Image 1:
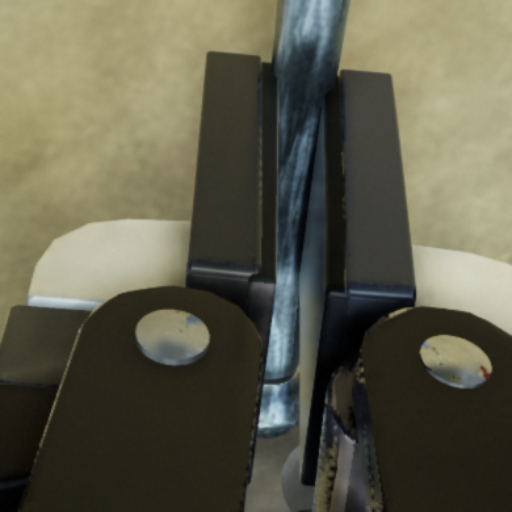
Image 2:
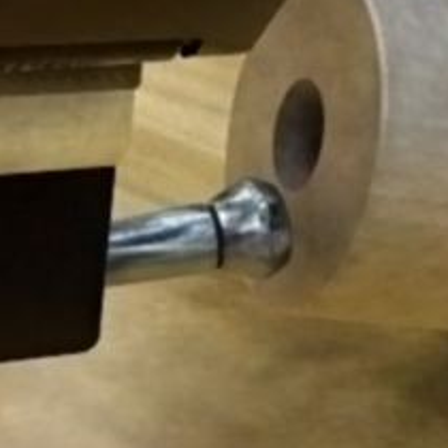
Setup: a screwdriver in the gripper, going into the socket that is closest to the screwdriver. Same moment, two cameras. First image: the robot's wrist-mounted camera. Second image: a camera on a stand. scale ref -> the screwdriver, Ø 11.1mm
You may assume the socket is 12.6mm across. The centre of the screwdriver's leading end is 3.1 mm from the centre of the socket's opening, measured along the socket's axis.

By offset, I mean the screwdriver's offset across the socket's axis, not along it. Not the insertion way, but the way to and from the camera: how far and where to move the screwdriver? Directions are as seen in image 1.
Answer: 4.3 mm closer to the camera
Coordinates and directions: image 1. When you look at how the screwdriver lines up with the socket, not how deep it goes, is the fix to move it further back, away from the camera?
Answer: No
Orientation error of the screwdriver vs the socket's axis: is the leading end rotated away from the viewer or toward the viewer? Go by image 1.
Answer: toward
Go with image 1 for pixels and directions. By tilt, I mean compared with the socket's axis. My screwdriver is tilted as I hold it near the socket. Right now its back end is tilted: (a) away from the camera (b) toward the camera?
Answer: a
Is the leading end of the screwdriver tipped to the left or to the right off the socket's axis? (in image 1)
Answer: right
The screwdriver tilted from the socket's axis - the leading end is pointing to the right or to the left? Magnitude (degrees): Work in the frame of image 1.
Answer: right, 3 degrees
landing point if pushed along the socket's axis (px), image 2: (307,227)
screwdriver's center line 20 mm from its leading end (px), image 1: (278,269)
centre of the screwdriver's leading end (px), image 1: (259,416)
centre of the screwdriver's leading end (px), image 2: (281,224)
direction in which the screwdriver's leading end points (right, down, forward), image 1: [-0.10, 0.90, 0.43]
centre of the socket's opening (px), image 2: (297,135)
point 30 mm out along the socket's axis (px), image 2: (39,99)
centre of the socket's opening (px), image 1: (336,484)
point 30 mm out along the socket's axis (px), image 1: (381,325)
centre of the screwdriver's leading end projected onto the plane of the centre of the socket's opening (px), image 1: (257,430)
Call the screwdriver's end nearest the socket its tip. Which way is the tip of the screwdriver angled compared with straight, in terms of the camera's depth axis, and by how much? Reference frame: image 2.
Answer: Toward the camera, 9°
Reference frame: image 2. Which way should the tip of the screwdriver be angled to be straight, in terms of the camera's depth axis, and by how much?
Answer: Away from the camera, 9°
